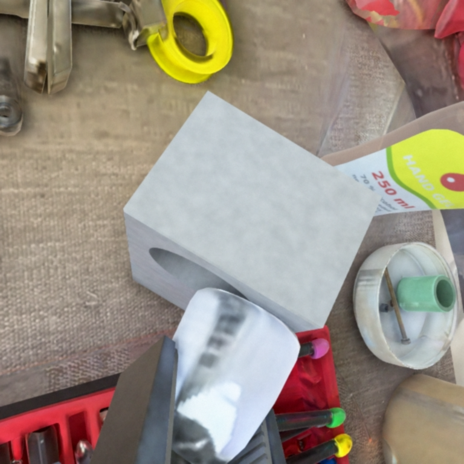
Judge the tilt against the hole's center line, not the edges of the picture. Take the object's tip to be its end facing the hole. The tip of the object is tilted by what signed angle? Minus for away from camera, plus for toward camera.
-2.2°

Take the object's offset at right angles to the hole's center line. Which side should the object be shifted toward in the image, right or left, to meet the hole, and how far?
Left, 21.5 mm

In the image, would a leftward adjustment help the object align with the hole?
Yes

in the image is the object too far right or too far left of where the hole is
too far right

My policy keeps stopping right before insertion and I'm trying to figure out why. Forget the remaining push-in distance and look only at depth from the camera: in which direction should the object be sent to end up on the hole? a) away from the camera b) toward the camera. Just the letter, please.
b

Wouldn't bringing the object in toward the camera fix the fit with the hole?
Yes

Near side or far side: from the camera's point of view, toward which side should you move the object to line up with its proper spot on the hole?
Near side
